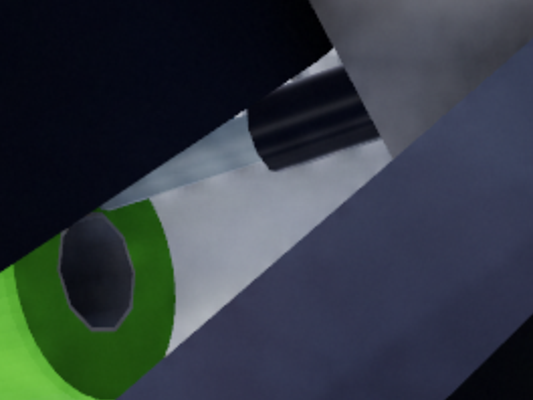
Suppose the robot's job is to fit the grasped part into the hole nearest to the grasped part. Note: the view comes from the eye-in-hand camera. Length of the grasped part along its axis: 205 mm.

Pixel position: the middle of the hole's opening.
(97, 271)
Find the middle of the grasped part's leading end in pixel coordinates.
(101, 189)
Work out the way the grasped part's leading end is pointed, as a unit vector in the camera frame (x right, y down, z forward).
[-0.86, 0.33, 0.39]
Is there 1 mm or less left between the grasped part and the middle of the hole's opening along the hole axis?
yes
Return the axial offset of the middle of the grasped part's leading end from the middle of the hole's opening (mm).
0.5 mm
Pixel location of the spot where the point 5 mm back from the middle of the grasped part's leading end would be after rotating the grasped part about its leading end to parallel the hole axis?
(176, 171)
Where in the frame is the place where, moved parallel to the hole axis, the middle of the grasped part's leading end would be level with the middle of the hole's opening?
(93, 191)
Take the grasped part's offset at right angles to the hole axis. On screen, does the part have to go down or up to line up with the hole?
Down
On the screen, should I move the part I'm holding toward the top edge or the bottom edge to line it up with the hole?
bottom
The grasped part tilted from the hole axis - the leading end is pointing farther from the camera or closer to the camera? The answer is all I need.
closer
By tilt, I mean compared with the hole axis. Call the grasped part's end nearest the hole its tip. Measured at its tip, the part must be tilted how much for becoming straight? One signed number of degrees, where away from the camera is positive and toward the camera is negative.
+9°
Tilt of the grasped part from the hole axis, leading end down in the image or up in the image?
down
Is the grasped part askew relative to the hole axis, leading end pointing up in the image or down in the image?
down
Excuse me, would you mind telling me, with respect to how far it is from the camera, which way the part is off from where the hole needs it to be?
Too far from the camera
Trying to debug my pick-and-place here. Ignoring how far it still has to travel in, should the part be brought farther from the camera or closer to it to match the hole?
Closer
